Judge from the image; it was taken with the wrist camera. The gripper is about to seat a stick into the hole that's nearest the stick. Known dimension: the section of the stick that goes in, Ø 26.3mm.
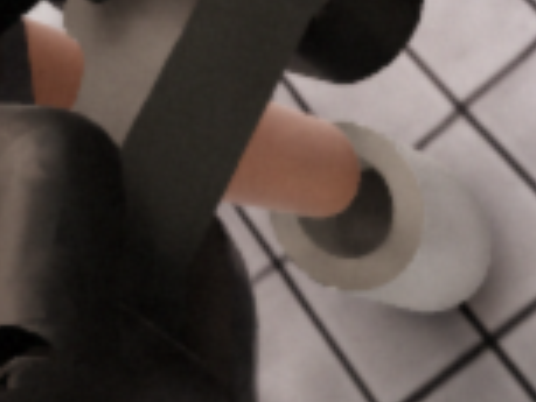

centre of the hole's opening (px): [342, 203]
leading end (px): [313, 166]
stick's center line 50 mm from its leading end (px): [242, 147]
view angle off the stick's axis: 19.3°
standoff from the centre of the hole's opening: 0.003 m
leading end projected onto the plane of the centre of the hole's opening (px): [317, 168]
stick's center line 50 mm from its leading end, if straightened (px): [230, 132]

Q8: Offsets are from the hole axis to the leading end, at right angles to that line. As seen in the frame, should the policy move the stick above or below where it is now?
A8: Below

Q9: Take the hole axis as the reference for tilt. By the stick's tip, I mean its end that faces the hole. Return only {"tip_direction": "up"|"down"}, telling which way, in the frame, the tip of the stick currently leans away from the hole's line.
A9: {"tip_direction": "up"}

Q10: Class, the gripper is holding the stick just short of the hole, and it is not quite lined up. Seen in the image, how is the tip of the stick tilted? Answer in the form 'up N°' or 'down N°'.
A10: up 2.5°

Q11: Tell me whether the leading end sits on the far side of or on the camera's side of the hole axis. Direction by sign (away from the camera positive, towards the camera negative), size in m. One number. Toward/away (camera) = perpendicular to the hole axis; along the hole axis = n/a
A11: 0.008

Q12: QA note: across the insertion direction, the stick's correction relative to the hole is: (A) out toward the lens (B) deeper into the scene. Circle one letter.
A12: A

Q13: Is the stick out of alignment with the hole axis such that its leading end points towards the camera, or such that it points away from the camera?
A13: away

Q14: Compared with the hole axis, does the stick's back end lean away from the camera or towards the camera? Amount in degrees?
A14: towards, 4.7°
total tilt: 5.3°
